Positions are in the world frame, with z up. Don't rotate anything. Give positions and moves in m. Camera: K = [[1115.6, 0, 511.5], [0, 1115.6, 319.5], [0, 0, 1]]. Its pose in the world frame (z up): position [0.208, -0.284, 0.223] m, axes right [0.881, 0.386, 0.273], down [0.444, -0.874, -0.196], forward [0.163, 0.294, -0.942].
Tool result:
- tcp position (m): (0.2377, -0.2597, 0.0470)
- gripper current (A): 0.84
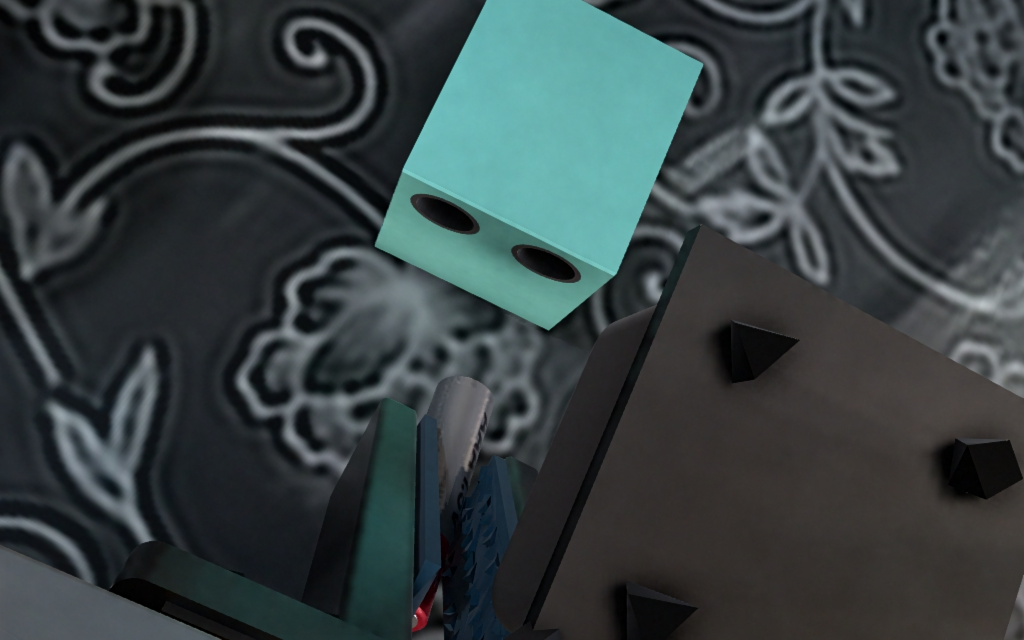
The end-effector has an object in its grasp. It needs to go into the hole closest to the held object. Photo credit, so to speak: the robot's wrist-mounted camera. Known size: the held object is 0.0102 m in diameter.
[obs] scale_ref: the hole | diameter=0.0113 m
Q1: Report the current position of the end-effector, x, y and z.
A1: (0.2377, -0.2597, 0.0470)

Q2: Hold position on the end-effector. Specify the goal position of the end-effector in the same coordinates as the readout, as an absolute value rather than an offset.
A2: (0.2377, -0.2597, 0.0470)
